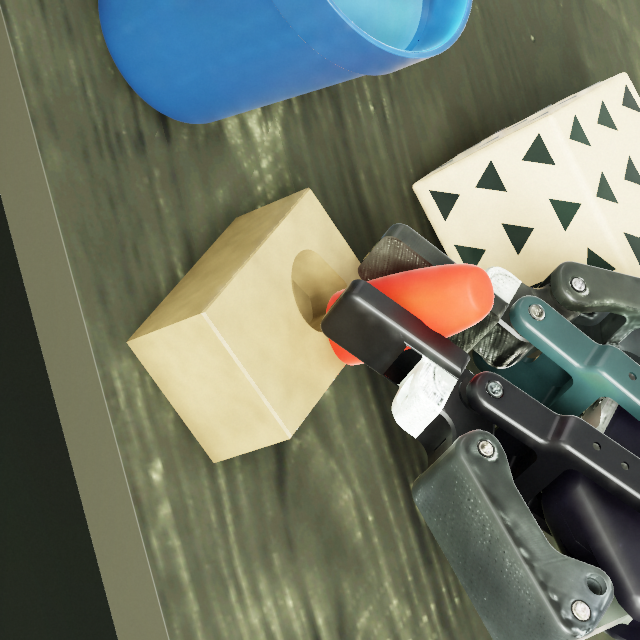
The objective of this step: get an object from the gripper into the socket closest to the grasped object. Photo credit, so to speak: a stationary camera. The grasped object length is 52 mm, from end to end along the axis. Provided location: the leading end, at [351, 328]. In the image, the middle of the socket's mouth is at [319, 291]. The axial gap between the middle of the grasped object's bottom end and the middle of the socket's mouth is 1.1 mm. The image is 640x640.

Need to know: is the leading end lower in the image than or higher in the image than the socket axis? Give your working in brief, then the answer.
Leading end at [351, 328], socket at [319, 291]
Gap along the axis ≈ 1.1 mm
Pushed straight in, it lands at [348, 329]
Its miss has a component of 45.8 px toward the bottom of the picture
Scale that way ≈ 3.63 px/mm
Offset = 45.8 / 3.63 = 12.6 mm
So: Lower

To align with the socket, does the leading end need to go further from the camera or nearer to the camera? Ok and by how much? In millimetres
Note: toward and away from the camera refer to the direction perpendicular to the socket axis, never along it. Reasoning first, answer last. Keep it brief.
Leading end at [351, 328], socket at [319, 291]
Gap along the axis ≈ 1.1 mm
Pushed straight in, it lands at [348, 329]
Its miss has a component of 13.8 px further from the camera
Scale that way ≈ 2.32 px/mm
Offset = 13.8 / 2.32 = 5.9 mm
So: 5.9 mm nearer

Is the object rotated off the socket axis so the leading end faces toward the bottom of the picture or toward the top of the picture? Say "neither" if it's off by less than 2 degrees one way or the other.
Up

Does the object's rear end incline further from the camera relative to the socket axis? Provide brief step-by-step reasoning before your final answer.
If it were straight, the object would be seen about 51° from end-on
It's seen about 46° from end-on
Its rear end leans 51 - 46 = 5° nearer to the camera, so its leading end points further from the camera
So: No
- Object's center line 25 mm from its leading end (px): [415, 309]
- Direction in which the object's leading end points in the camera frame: [-0.68, 0.20, 0.71]
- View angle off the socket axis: 50 degrees
